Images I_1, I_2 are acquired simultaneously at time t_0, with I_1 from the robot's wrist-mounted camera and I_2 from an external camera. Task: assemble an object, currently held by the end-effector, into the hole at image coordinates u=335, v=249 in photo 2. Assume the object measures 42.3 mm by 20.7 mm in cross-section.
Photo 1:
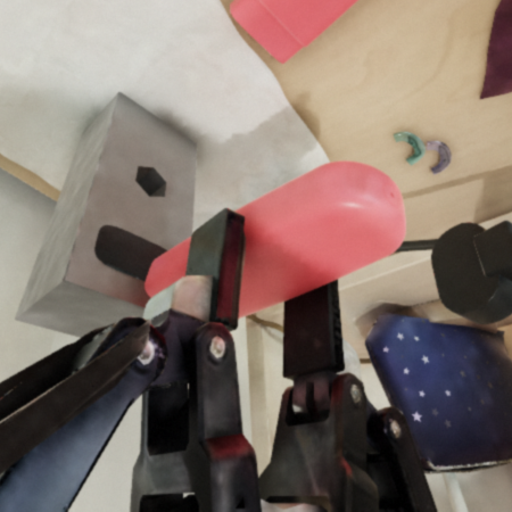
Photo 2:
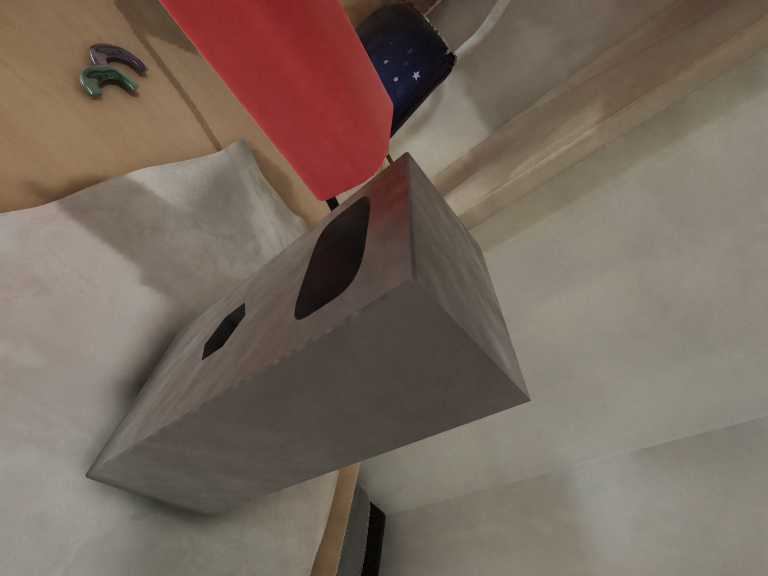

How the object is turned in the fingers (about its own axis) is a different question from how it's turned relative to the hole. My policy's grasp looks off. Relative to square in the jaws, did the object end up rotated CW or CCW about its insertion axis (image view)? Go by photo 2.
CW
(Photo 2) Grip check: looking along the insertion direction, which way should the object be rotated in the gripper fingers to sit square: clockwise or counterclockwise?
Counterclockwise
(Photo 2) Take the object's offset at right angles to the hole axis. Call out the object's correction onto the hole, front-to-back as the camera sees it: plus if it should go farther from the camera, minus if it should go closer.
-13.0 mm
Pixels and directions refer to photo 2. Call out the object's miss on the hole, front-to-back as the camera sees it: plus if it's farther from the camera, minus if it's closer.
+13.0 mm
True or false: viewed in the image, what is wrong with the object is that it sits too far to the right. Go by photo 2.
True
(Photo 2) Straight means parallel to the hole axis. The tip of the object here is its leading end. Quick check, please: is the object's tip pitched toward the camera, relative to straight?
No
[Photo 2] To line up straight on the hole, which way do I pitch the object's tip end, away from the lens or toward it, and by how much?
Toward the lens, 10.4°
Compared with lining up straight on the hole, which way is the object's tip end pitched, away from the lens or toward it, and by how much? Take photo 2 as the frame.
Away from the lens, 10.4°
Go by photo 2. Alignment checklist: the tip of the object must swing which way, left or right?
right
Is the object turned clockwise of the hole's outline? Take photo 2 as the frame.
Yes.
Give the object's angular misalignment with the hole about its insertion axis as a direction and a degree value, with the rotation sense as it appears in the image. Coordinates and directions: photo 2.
clockwise 7.2 deg
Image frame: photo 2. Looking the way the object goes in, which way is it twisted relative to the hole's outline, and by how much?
Clockwise, 7.2°
